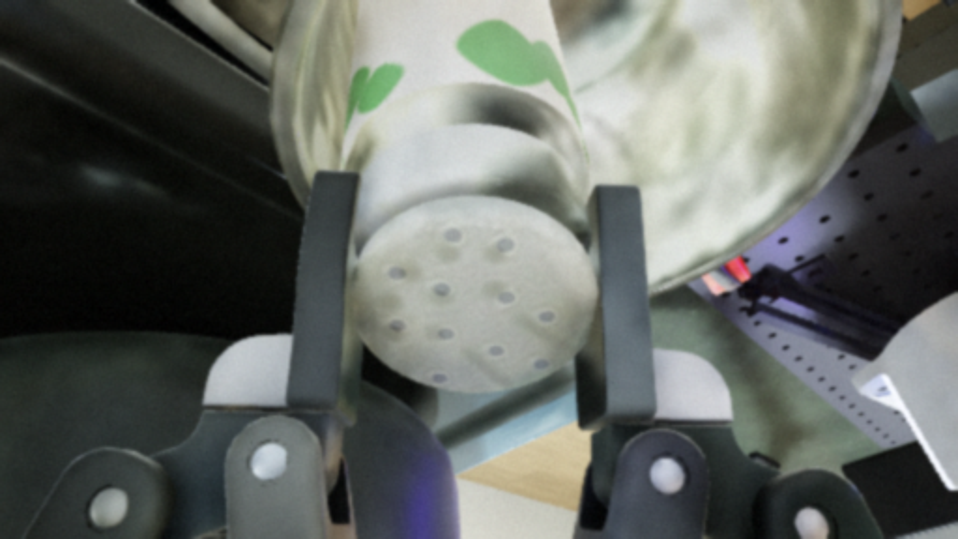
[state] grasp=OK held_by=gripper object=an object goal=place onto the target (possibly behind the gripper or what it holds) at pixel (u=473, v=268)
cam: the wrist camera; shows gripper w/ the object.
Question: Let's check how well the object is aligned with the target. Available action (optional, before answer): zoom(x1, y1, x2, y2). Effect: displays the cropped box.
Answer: zoom(180, 39, 680, 539)
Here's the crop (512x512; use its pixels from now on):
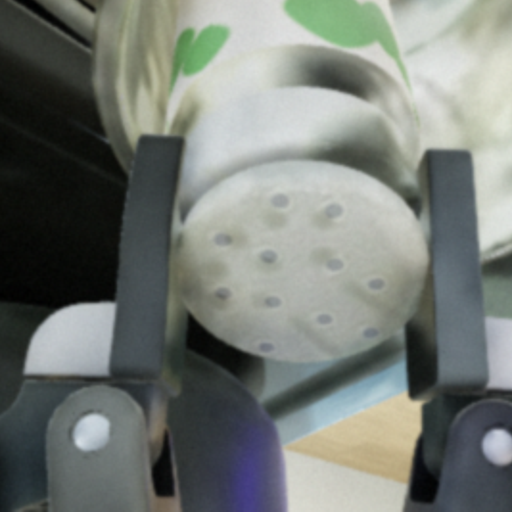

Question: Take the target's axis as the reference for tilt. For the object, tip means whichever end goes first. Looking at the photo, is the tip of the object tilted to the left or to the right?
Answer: To the right.

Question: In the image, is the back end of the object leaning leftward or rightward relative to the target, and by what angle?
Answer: Leftward, 4°

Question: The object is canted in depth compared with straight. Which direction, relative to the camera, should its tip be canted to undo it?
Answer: Toward the camera

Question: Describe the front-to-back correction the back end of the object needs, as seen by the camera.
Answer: Leaning away from the camera
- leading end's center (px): (302, 260)
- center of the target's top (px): (300, 235)
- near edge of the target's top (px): (292, 142)
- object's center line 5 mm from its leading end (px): (301, 282)
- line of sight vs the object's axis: 42 deg
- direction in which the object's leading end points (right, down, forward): [0.01, -0.64, 0.77]
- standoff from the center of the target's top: 4.9 mm
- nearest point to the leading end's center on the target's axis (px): (303, 259)
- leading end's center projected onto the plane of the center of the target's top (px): (300, 236)
